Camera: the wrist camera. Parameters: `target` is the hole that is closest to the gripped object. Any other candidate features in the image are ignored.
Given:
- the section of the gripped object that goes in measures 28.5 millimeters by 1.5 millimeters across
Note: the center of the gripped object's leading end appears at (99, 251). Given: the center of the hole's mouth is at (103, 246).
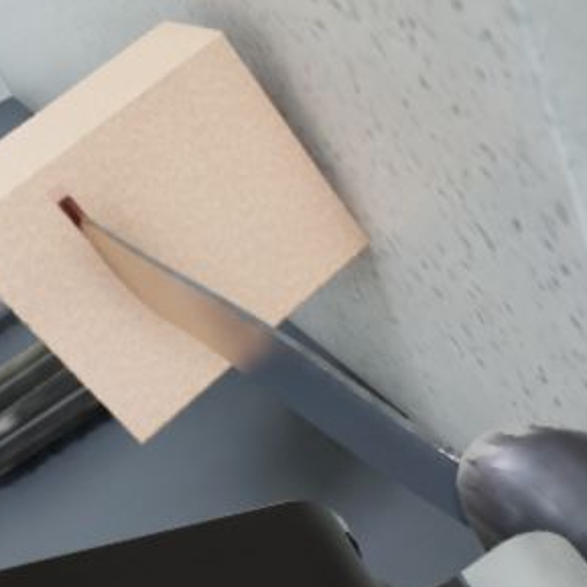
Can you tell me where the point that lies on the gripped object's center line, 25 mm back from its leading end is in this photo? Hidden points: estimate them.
(137, 276)
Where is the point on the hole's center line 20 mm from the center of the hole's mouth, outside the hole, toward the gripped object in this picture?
(127, 265)
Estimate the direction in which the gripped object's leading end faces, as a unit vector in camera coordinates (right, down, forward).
[-0.63, -0.20, 0.75]
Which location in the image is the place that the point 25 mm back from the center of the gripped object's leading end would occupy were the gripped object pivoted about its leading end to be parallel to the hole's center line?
(130, 276)
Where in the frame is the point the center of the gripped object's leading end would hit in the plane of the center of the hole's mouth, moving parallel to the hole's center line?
(99, 251)
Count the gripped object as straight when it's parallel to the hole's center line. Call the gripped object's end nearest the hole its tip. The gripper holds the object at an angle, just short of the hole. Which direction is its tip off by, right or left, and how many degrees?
Left, 3.6 degrees
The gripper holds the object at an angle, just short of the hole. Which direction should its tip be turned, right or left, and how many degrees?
Right, 3.6 degrees
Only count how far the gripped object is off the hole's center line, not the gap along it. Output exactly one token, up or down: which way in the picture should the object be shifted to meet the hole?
up
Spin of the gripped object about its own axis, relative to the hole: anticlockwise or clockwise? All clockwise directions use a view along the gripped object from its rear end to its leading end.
clockwise
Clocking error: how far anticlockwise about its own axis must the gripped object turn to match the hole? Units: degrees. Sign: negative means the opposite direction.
+3.3
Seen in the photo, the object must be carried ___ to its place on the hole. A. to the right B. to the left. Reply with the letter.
A
